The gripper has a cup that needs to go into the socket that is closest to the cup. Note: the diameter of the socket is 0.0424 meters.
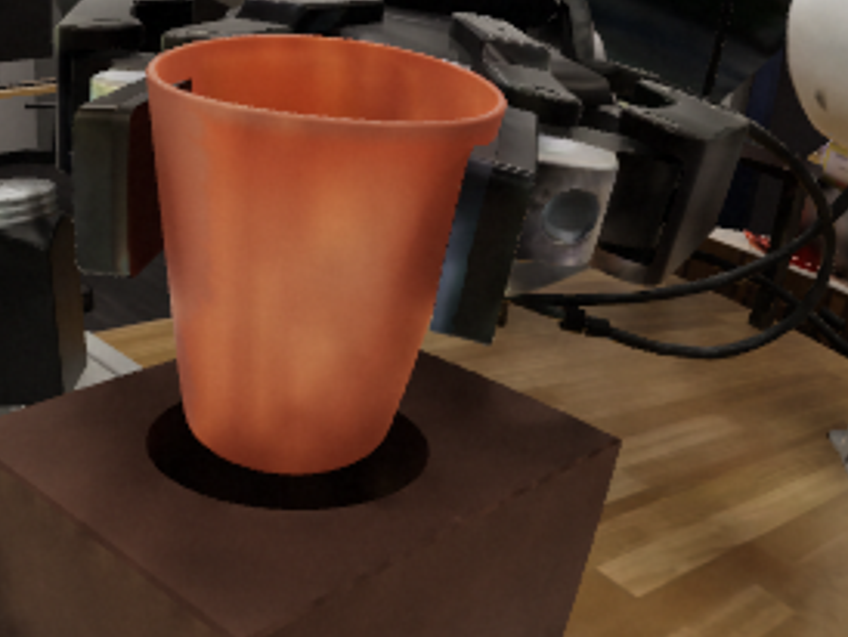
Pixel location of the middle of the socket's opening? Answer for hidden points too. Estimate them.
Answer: (288, 437)
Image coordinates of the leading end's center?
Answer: (287, 413)
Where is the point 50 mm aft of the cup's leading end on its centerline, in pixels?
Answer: (327, 86)
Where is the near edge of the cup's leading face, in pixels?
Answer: (282, 481)
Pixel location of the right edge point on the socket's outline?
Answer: (429, 447)
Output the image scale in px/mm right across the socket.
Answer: 6.7
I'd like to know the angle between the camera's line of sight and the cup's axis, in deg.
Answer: 52°
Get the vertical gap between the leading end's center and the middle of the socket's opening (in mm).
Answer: 3.5 mm
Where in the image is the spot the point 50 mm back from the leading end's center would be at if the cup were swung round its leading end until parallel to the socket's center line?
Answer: (308, 71)
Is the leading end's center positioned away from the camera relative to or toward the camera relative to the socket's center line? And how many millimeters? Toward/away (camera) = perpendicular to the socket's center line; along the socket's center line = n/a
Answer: away, 0.9 mm
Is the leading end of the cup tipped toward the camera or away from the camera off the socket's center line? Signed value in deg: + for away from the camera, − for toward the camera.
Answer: 12
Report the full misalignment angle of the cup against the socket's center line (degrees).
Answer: 13°
